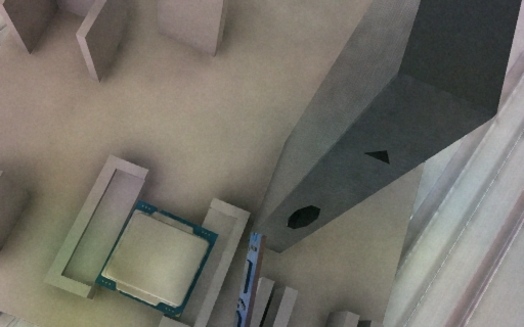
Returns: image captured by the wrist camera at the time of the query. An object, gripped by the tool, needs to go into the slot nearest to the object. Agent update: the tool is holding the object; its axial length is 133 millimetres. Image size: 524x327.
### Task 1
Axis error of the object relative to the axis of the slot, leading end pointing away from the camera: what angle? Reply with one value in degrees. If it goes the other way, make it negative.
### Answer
-13
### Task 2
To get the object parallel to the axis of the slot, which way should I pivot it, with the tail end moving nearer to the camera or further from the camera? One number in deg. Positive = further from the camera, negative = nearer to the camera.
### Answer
-13
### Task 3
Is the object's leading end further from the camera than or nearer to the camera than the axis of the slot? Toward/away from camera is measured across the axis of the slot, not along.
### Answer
Nearer
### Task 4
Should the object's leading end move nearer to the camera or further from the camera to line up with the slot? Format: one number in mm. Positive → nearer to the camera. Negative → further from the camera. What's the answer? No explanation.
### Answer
-13.3
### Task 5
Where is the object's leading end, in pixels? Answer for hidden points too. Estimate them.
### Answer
(258, 233)
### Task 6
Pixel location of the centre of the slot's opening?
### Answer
(301, 218)
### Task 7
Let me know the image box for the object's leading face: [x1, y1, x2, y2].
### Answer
[251, 232, 266, 236]
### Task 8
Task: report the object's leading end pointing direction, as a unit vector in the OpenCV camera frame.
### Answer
[0.19, -0.97, 0.13]
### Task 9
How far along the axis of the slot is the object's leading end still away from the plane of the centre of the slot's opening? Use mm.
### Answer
12.6 mm
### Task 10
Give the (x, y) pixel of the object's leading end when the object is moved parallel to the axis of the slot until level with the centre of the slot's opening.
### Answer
(273, 194)
